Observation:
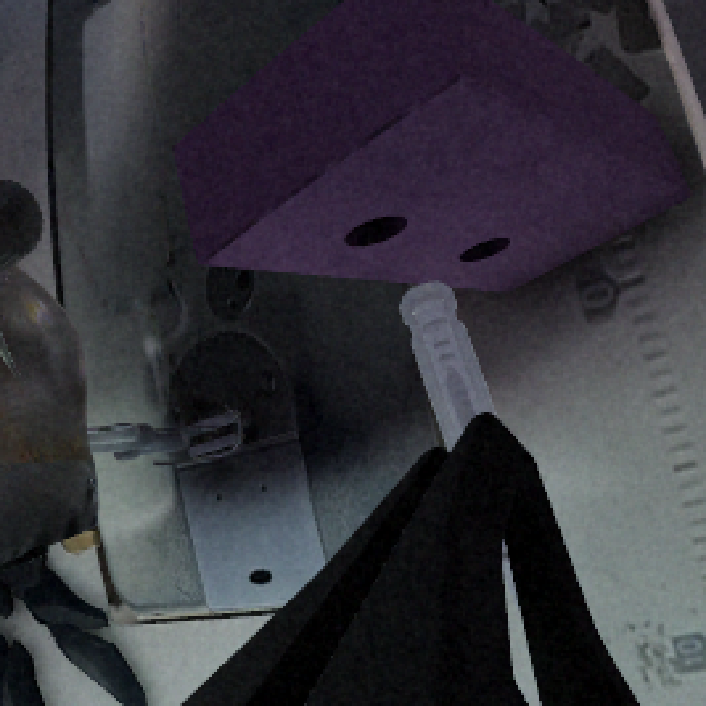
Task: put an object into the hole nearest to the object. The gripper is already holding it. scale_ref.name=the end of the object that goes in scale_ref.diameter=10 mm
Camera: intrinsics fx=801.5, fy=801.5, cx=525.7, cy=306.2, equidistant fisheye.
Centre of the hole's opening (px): x=376, y=231
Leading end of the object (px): x=422, y=289
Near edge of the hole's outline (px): x=371, y=220
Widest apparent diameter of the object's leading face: 53 px
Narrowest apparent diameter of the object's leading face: 15 px
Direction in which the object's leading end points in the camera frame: [-0.34, -0.91, 0.22]
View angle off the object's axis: 74°
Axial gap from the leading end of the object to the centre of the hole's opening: 14 mm
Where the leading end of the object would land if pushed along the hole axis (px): x=398, y=220
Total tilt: 0°
